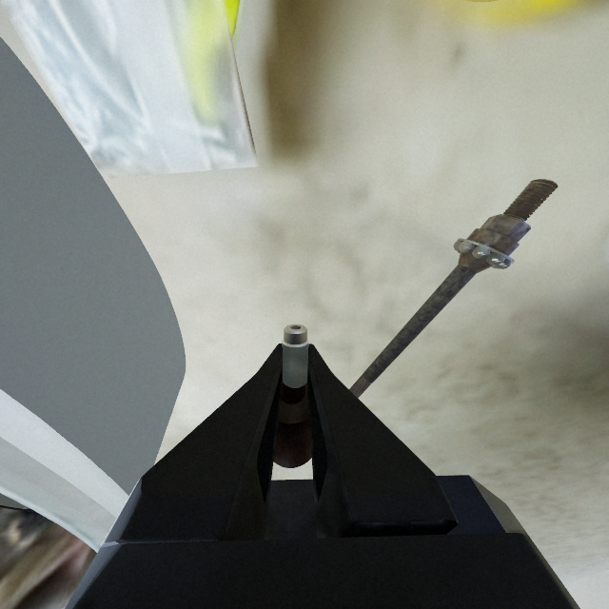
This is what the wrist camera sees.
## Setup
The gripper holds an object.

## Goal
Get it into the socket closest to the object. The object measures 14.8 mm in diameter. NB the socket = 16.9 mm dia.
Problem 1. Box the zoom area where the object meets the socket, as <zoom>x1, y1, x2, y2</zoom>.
<zoom>230, 290, 370, 430</zoom>
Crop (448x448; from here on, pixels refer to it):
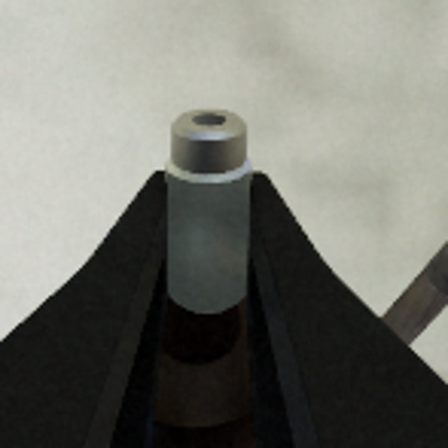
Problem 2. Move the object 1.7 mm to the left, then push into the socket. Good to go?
No. Swing the object's rear end 13° nearer to the camera, pivoting on its leading end. Then make that move, and guide it straight in.
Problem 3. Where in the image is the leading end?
(207, 293)
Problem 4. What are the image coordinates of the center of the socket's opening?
(198, 323)
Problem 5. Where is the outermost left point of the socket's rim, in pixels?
(153, 323)
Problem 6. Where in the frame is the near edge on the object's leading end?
(207, 320)
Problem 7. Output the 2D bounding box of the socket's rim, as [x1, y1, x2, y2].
[153, 287, 242, 364]
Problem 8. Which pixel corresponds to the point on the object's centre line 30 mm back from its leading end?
(208, 141)
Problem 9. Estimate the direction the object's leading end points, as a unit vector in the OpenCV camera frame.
[-0.02, 0.97, 0.23]
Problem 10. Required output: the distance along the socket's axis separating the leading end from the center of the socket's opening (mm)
8.3 mm
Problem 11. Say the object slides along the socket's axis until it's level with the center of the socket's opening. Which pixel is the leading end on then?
(207, 324)
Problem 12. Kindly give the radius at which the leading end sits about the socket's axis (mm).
1.7 mm
